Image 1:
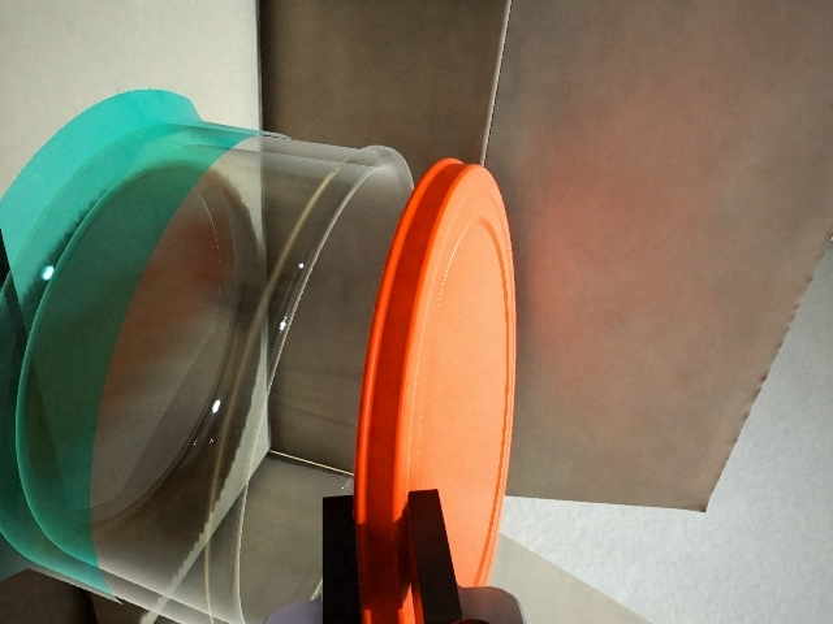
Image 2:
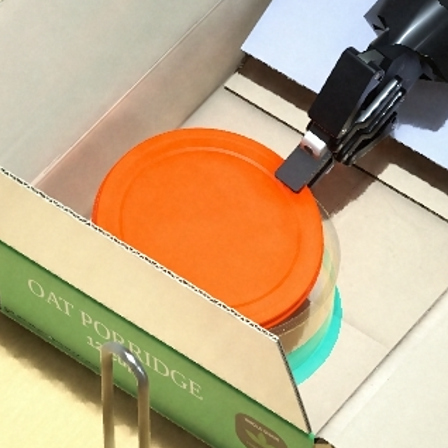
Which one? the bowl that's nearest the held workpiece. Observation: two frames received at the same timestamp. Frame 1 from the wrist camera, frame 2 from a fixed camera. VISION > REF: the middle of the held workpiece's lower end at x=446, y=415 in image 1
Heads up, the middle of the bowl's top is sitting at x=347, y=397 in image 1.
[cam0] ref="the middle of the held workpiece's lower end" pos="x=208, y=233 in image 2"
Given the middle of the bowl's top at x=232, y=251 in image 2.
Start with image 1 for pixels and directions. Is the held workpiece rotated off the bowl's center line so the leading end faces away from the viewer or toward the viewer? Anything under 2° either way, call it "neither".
Away
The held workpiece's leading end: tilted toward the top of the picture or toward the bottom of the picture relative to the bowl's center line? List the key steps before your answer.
Leading end at x=446, y=415
10 mm back along its center line: x=477, y=418
If it were straight, that would be at x=476, y=423
The difference has a component of 5.0 px toward the top of the picture
At about 3.2 px/mm, that's 5.0 / 3.2 = 1.6 mm
Its tail end leans asin(1.6 / 10) = 9° that way, so its leading end points toward the bottom of the picture
Final answer: Down
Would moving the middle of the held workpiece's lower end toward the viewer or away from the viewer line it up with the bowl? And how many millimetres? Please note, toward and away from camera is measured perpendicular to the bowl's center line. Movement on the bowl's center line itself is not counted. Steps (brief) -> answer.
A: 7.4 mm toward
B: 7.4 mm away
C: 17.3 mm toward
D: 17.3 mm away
Image 1: leading end at x=446, y=415, bowl at x=347, y=397
Image 2: leading end at x=208, y=233, bowl at x=232, y=251
Let g be the gap along the axis, d the offset away from image 1's camera, and s the offset downward in image 1
s ≈ -2.5 mm
In image 1 it looks 31.5 mm out along the axis: 0.97 g + 0.22 d = 31.5
In image 2 it looks -16.4 mm across the axis (right is positive): -0.98 d - 0.21 s = -16.4
Solving: g = 28.6 mm, d = 17.3 mm
Final answer: C
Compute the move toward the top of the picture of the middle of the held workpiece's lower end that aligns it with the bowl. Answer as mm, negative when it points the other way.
-2.5
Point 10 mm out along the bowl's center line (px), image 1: x=379, y=406
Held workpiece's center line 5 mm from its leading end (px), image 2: x=209, y=229
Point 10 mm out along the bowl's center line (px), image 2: x=232, y=242
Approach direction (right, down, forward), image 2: [0.02, 0.61, 0.80]
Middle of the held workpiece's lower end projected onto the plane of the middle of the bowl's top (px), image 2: x=208, y=258
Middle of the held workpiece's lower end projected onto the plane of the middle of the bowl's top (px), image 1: x=361, y=392
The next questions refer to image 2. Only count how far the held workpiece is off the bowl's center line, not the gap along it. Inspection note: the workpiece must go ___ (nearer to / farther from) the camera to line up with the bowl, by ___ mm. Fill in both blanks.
Farther from, 6.0 mm
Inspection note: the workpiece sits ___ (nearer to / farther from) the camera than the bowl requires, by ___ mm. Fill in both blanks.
Nearer to, 6.0 mm
